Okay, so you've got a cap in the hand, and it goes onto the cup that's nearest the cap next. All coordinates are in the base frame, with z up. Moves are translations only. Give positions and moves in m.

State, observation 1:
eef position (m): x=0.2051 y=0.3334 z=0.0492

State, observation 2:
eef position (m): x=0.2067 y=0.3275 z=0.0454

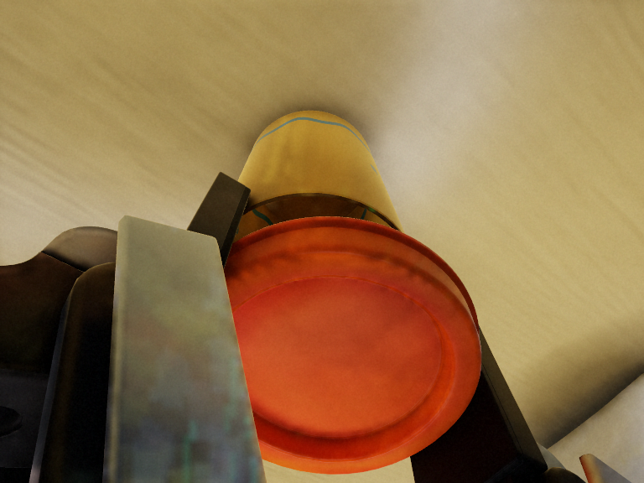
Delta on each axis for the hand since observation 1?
x=0.0016 y=-0.0059 z=-0.0038
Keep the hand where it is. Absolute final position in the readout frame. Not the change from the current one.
x=0.2067 y=0.3275 z=0.0454
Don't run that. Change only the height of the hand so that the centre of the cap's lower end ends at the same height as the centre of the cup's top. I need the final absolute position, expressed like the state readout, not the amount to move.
x=0.2067 y=0.3275 z=0.0292
